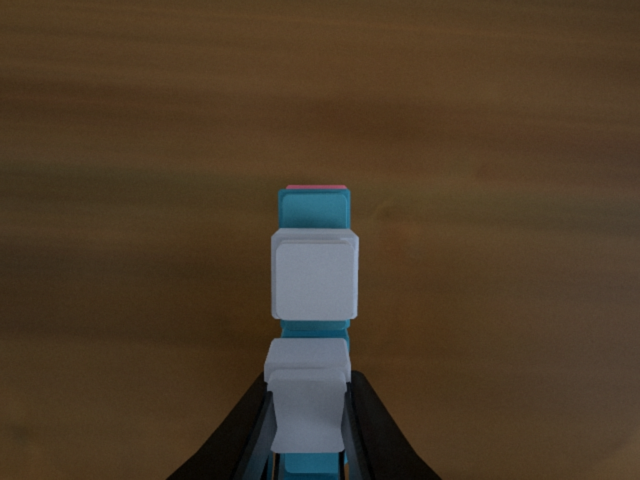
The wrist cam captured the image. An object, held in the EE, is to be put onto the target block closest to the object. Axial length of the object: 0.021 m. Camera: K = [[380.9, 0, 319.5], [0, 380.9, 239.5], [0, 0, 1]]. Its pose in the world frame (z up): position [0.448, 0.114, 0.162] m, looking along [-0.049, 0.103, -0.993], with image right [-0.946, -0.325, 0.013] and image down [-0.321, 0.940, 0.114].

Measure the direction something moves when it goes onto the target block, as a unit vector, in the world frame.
[0.00, 0.00, -1.00]
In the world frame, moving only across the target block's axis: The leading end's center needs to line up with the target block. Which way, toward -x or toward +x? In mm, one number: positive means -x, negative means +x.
5.3
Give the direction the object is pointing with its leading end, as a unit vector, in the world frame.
[-0.01, 0.00, -1.00]
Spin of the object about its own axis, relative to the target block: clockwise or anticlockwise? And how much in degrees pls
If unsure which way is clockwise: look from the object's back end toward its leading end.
1° anticlockwise
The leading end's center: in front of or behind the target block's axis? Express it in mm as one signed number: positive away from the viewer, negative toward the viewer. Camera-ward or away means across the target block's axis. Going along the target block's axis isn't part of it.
-12.3
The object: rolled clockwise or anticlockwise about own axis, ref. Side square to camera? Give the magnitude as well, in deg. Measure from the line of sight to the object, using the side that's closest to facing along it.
3° anticlockwise
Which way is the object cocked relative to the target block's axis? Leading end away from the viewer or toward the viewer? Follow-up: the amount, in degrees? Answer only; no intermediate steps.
0°
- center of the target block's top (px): (314, 412)
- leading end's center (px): (309, 373)
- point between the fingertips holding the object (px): (308, 393)
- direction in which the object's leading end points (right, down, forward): [0.00, -0.12, 0.99]
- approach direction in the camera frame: [-0.01, -0.11, 0.99]
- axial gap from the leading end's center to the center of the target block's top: 1.8 mm
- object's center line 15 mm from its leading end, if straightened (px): (308, 402)
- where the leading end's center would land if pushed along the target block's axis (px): (309, 370)
